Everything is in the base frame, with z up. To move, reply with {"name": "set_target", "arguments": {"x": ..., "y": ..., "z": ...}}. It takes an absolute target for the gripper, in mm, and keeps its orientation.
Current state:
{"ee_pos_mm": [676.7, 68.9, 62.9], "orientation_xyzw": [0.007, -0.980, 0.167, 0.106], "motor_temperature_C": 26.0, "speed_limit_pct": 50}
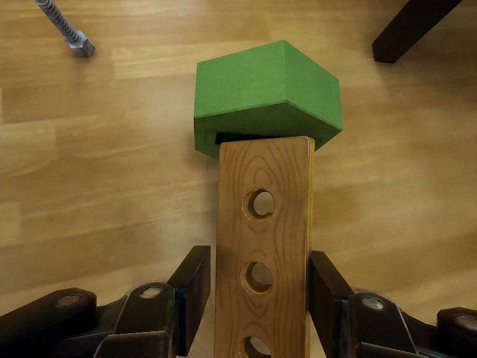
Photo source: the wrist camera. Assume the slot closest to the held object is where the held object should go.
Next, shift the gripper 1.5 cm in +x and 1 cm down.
{"name": "set_target", "arguments": {"x": 691.7, "y": 68.9, "z": 52.9}}
